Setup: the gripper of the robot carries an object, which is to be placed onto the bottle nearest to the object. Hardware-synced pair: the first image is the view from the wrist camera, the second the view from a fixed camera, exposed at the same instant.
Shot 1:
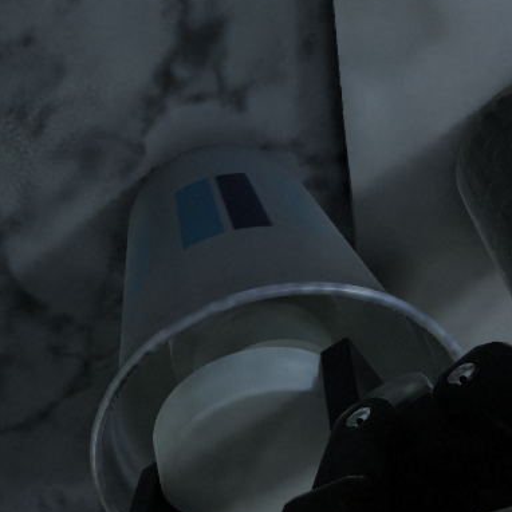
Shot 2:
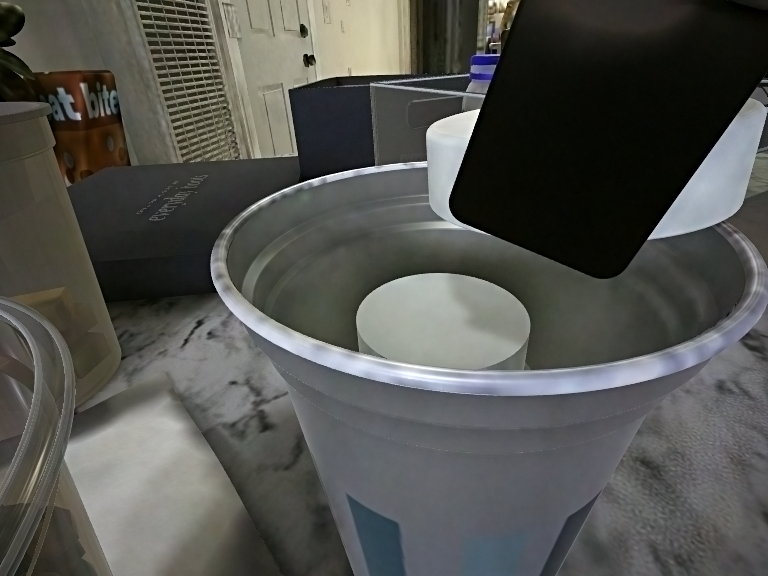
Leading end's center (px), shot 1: (256, 426)
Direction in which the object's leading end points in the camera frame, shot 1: [-0.15, -0.63, 0.76]
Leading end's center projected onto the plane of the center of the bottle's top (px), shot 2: (539, 341)
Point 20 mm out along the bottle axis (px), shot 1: (289, 451)
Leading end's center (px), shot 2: (565, 192)
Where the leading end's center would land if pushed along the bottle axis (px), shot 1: (235, 344)
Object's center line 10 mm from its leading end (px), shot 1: (266, 459)
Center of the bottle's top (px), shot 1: (274, 401)
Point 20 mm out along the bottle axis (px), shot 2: (443, 235)

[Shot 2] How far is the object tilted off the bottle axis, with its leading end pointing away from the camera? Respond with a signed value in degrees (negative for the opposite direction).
-1
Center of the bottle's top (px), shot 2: (441, 313)

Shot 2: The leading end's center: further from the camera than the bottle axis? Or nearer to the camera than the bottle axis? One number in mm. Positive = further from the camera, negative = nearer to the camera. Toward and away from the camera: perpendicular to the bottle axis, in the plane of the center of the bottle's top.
-6.4

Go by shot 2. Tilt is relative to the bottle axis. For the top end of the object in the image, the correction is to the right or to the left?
right

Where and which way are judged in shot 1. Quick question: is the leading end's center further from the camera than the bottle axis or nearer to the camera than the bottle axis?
Nearer

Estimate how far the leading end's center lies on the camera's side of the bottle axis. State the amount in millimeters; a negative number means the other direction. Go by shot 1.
+21.9

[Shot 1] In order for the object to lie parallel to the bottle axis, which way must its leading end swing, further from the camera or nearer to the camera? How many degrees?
4° further
